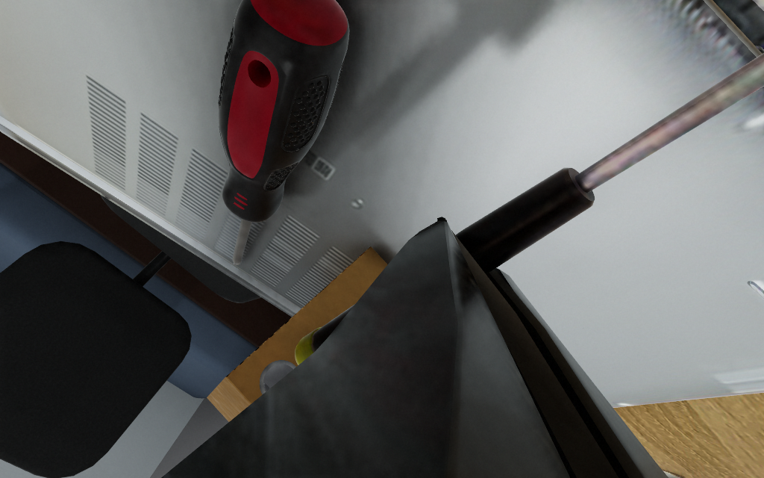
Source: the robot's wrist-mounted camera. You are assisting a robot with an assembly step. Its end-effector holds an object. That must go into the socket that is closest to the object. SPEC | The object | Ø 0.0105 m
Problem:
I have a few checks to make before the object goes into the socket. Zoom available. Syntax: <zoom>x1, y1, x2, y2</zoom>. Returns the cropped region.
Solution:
<zoom>230, 330, 330, 430</zoom>
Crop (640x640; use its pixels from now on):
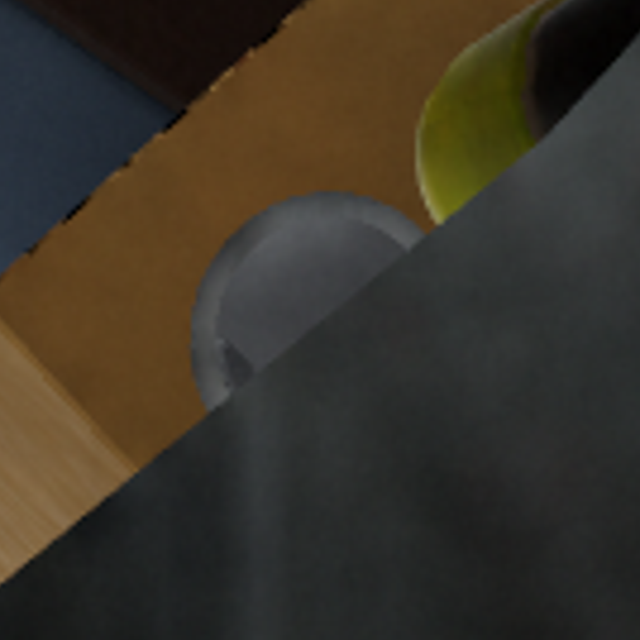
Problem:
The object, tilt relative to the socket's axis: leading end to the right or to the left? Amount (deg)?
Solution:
left, 7 degrees
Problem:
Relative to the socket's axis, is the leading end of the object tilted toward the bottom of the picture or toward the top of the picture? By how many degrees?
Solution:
down, 5 degrees
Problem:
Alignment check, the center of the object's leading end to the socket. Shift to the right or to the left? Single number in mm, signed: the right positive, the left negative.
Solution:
-0.3
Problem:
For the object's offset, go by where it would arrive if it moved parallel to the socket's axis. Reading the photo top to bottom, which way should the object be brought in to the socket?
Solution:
Toward the bottom
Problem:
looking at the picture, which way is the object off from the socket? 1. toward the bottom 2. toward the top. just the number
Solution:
2
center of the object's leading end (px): [505, 165]
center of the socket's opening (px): [327, 330]
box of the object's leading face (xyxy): [403, 58, 602, 278]
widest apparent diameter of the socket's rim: 233 px
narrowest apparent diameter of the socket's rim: 216 px
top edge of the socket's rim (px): [342, 216]
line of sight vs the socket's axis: 17 degrees
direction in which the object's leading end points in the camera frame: [-0.58, 0.48, 0.66]
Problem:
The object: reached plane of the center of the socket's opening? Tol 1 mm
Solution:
no
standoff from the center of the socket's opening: 27.2 mm
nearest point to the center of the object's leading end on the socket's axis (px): [493, 226]
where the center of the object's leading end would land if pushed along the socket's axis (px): [339, 277]
